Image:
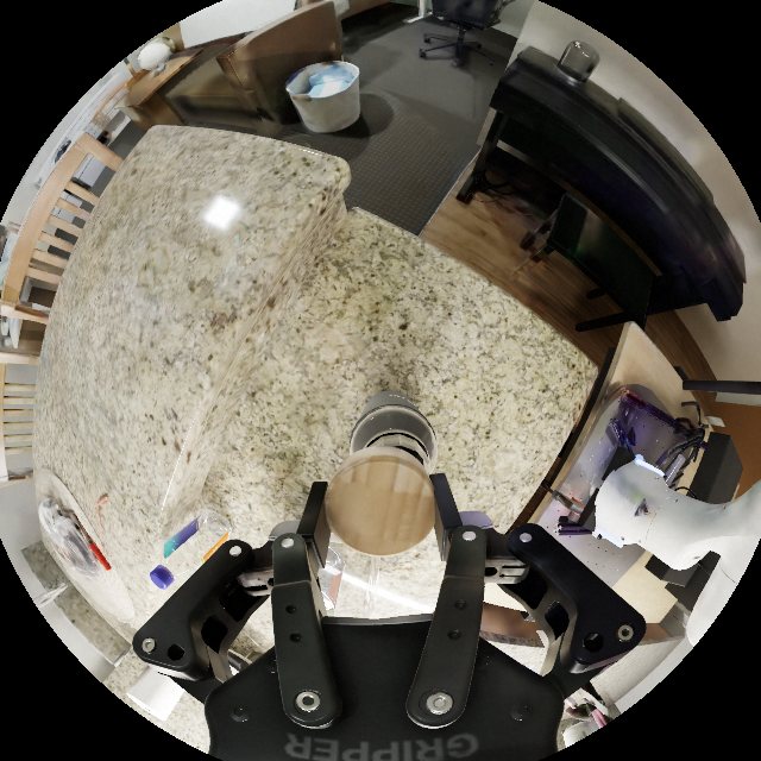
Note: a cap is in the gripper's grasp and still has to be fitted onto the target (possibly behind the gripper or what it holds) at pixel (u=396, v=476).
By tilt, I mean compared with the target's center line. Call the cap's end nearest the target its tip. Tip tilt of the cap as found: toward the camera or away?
As found, the tip is tilted 3° away from the camera.
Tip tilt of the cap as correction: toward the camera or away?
As correction, the tip should be tilted 3° toward the camera.
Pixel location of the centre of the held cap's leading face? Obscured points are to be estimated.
(381,492)
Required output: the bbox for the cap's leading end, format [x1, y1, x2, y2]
[332, 445, 430, 534]
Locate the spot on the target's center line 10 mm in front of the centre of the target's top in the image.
(396,483)
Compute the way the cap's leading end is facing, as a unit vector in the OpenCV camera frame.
[0.02, 0.02, 1.00]
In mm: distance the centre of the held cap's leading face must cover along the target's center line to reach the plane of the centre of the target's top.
28 mm
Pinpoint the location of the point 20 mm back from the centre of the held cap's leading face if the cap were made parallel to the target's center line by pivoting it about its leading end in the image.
(381,511)
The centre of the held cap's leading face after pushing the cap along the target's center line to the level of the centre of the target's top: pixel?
(382,473)
